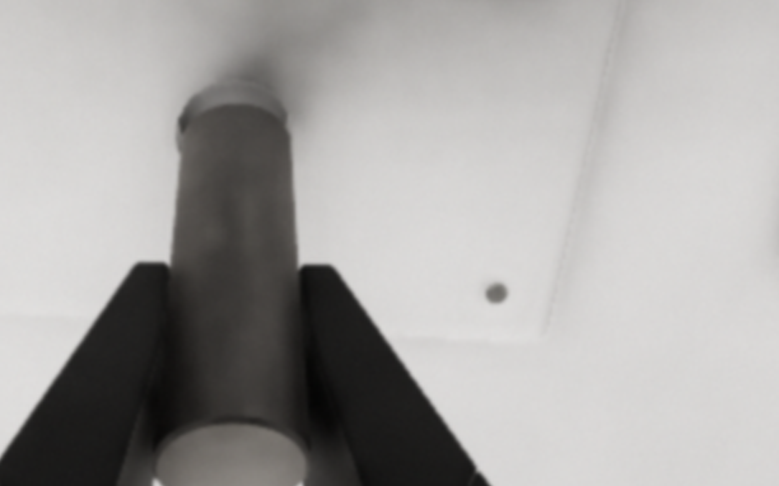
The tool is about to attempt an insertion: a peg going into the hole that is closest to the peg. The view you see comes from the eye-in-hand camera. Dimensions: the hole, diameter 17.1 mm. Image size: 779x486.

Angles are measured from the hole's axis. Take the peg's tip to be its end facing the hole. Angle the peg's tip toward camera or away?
away

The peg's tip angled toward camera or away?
toward

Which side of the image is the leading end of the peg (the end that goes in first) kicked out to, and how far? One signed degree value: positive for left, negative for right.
-2.9°

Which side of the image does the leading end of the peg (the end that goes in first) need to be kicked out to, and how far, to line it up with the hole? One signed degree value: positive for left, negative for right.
2.9°

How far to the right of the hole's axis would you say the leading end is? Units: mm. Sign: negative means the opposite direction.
0

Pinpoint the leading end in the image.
[236, 144]

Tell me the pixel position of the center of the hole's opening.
[234, 134]

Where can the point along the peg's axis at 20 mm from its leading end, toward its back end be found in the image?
[234, 248]

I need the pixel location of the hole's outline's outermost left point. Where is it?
[176, 139]

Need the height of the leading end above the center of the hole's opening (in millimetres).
3

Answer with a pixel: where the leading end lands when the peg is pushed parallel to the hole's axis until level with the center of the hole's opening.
[235, 135]

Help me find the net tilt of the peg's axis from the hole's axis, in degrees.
16.8
